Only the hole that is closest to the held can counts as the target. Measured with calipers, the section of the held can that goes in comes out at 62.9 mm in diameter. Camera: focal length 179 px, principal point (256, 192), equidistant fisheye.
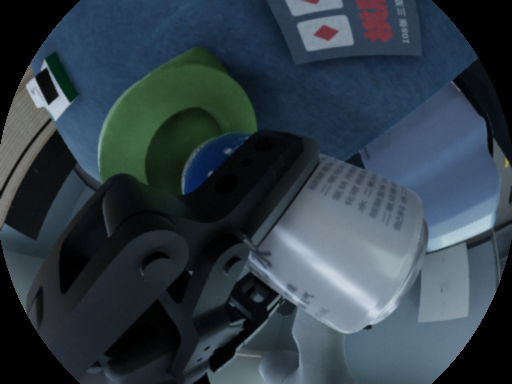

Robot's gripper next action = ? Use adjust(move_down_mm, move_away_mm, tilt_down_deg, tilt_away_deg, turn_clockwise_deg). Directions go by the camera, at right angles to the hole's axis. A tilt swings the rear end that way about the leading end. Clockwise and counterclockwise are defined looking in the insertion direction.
adjust(-2.1, -14.7, 1, 2, 0)

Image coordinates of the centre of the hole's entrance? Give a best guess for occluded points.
(196, 160)

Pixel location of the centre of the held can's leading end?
(216, 175)

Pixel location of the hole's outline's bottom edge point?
(172, 207)

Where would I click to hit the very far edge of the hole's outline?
(227, 178)

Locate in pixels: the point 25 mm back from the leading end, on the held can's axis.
(242, 190)

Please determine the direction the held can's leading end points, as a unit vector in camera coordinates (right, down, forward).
[-0.74, -0.38, 0.56]

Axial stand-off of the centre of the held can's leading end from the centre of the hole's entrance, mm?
9 mm

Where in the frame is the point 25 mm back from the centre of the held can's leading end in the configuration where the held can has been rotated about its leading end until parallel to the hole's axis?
(243, 190)

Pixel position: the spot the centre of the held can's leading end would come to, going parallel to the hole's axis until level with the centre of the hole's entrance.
(209, 171)

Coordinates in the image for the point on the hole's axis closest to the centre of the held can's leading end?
(203, 164)
